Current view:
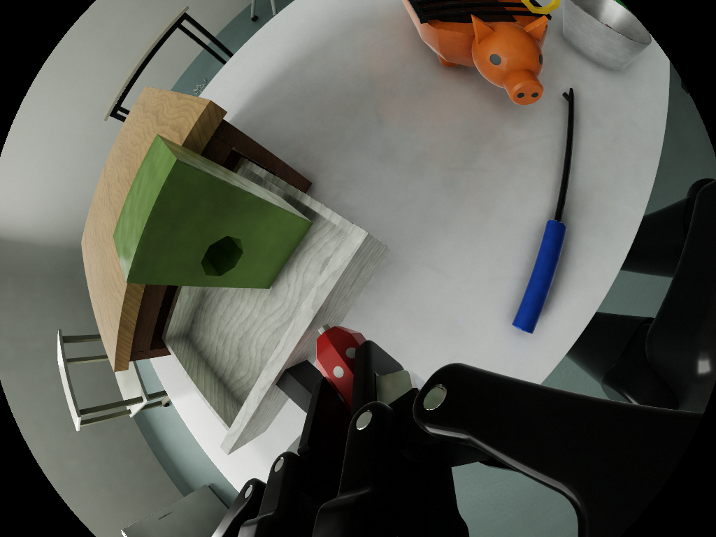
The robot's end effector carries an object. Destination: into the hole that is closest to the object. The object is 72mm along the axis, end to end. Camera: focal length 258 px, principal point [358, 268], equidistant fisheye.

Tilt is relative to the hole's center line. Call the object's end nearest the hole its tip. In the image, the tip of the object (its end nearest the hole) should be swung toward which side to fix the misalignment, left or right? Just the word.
left
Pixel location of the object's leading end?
[323, 327]
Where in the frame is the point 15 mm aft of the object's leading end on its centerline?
[342, 354]
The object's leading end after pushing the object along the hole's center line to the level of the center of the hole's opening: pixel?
[250, 254]
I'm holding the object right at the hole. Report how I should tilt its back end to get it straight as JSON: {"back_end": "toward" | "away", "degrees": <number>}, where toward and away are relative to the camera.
{"back_end": "away", "degrees": 6}
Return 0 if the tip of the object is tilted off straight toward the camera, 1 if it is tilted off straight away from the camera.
1
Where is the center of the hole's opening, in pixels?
[223, 257]
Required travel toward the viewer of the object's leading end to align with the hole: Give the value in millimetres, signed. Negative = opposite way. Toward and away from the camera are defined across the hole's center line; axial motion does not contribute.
+13
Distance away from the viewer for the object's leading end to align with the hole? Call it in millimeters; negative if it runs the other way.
-13
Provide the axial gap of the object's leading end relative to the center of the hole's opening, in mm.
55
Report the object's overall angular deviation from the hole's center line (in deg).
13
